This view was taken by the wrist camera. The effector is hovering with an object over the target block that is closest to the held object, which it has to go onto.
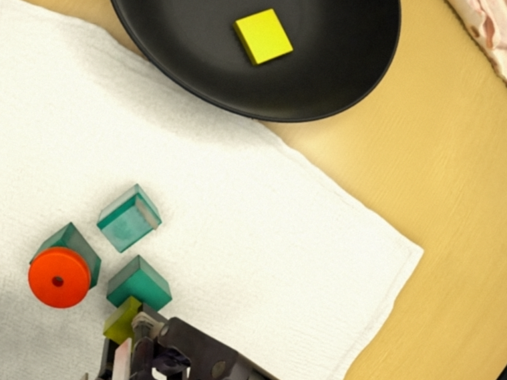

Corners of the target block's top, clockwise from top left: [105, 298], [139, 267], [173, 299], [139, 327]
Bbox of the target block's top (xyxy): [105, 267, 173, 327]
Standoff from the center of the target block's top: 0.87 cm
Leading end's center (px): [135, 321]

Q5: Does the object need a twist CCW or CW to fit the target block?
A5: It needs a 5° twist CW.
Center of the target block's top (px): [139, 299]

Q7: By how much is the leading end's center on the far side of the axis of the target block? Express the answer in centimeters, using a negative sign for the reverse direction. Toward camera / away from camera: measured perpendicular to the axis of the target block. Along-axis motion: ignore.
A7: 1.12

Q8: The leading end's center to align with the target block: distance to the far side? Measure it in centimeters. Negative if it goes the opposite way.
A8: -1.12
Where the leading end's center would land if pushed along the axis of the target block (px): [135, 314]
